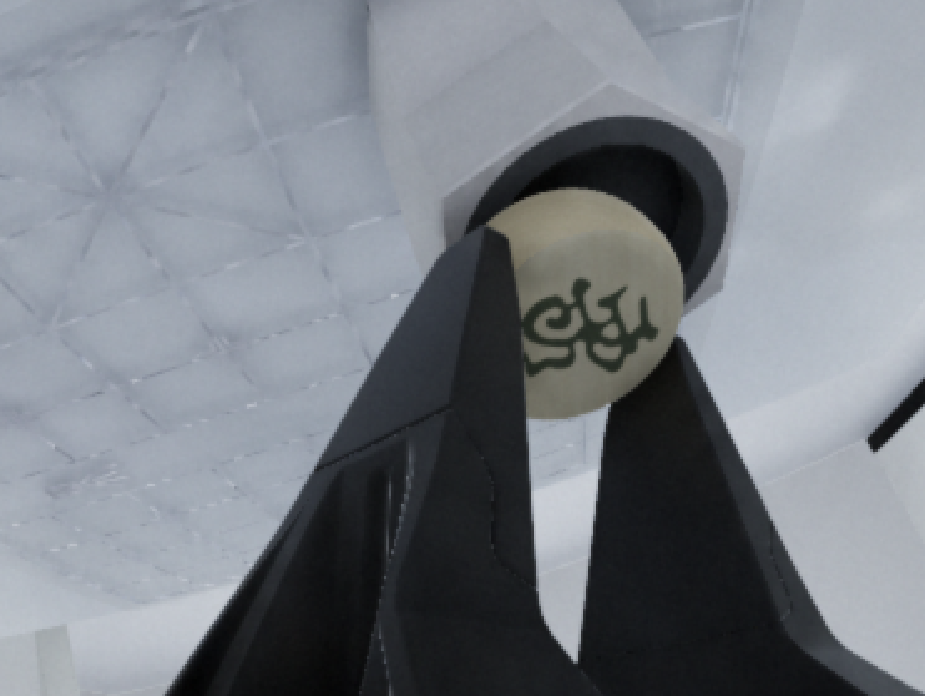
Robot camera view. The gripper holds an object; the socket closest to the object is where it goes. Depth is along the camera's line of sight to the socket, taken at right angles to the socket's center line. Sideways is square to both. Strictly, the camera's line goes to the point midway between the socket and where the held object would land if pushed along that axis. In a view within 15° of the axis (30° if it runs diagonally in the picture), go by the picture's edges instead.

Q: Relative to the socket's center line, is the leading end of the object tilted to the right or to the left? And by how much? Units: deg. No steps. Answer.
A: left, 4 degrees
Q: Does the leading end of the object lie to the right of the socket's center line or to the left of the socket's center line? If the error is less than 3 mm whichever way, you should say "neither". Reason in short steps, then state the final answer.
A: Leading end at [550, 285], socket at [600, 250]
Gap along the axis ≈ 1.6 mm
Pushed straight in, it lands at [547, 279]
Its miss has a component of 60.8 px to the left
Scale that way ≈ 6.22 px/mm
Offset = 60.8 / 6.22 = 9.8 mm
Answer: left
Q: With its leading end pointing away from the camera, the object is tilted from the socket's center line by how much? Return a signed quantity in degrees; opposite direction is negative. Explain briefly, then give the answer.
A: If it were straight, the object would be seen about 42° from end-on
It's seen about 40° from end-on
Its rear end leans 42 - 40 = 2° nearer to the camera, so its leading end points further from the camera
Answer: 2
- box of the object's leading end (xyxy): [444, 184, 647, 373]
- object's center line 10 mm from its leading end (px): [575, 319]
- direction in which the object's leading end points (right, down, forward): [-0.43, -0.49, 0.76]
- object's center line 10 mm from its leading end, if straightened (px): [573, 323]
